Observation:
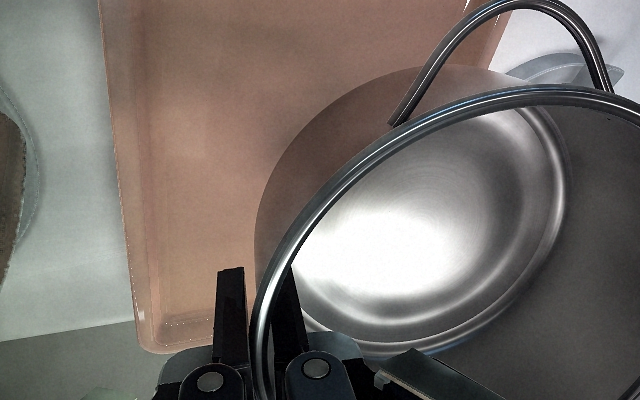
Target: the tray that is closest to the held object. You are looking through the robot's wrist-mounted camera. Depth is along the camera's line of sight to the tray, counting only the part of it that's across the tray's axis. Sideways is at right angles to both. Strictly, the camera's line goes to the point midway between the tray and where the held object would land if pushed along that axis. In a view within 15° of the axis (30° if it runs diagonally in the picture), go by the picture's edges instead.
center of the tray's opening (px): (308, 185)
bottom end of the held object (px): (417, 227)
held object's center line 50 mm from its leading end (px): (486, 318)
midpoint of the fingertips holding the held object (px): (256, 295)
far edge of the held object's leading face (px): (473, 324)

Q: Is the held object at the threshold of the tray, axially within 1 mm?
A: no
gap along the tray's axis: 52.9 mm
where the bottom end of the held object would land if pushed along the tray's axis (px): (350, 137)
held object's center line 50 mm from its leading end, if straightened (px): (508, 350)

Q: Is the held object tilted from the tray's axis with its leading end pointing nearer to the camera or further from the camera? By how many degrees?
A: further, 23 degrees

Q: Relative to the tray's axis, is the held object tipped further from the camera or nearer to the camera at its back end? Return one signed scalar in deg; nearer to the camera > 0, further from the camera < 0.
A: 23

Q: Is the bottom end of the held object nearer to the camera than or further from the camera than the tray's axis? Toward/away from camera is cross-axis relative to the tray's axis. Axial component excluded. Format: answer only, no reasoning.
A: nearer
